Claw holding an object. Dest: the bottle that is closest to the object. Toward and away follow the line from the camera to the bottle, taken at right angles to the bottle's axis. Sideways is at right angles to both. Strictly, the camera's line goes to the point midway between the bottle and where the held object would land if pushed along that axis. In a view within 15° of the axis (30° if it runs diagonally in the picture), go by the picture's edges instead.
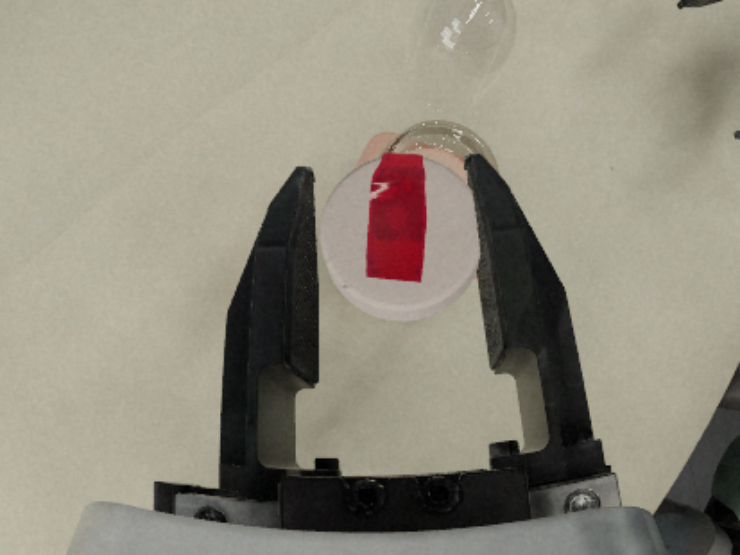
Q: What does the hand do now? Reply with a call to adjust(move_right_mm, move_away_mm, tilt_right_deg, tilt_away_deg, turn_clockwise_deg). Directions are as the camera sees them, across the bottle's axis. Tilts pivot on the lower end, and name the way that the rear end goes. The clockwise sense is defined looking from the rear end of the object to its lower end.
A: adjust(-0.4, 28.0, 8, 5, 0)
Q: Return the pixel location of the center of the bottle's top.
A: [443, 172]
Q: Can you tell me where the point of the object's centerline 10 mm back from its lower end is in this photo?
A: [401, 233]
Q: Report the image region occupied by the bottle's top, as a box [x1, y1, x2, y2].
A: [384, 119, 500, 229]
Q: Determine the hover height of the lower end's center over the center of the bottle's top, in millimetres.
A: 10 mm
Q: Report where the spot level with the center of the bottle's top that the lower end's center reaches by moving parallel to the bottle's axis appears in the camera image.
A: [397, 252]
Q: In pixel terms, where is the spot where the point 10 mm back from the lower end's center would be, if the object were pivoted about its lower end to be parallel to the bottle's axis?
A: [409, 233]
